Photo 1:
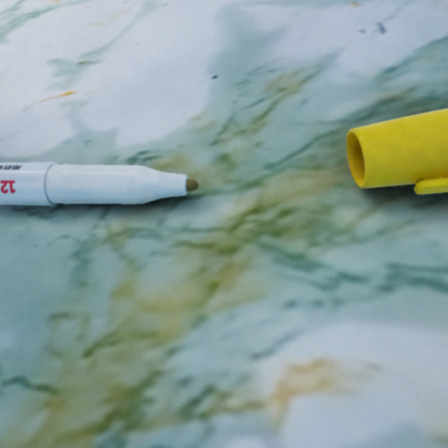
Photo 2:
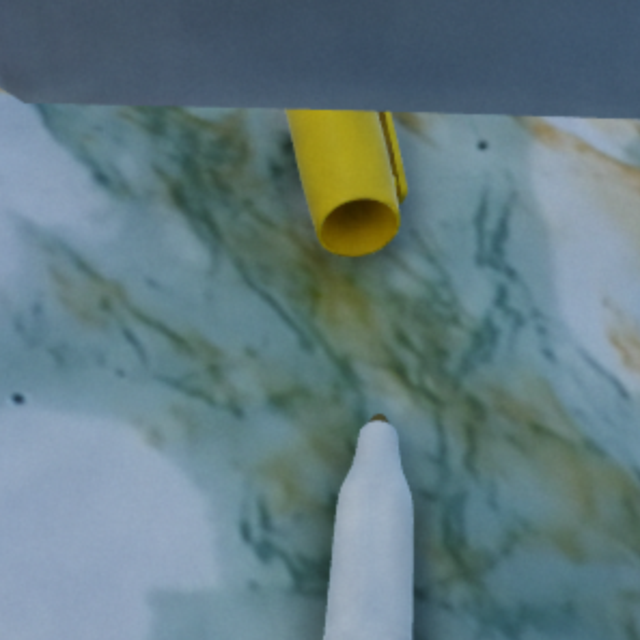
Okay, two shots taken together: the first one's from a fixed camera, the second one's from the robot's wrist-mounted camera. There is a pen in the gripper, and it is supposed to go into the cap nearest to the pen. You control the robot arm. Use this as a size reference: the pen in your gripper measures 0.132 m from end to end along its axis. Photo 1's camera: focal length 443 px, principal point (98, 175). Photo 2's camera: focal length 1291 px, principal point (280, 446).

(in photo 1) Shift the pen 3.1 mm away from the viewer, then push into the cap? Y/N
No. That move goes the wrong way. Swing the pen's rear end 9° toward the bottom of the picture and 8° toward the viewer, pivoting on its leading end. Shift the pen 3.1 mm toward the viewer. Then push it straight in.
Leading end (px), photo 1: (198, 185)
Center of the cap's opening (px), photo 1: (355, 158)
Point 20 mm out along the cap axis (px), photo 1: (237, 177)
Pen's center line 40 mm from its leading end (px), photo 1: (28, 183)
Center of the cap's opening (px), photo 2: (358, 227)
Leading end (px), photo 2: (379, 414)
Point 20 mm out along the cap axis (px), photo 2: (387, 350)
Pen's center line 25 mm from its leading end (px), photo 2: (369, 606)
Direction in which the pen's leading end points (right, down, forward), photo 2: [0.09, -0.79, 0.61]
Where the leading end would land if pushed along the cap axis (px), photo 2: (341, 242)
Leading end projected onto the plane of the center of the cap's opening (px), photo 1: (350, 161)
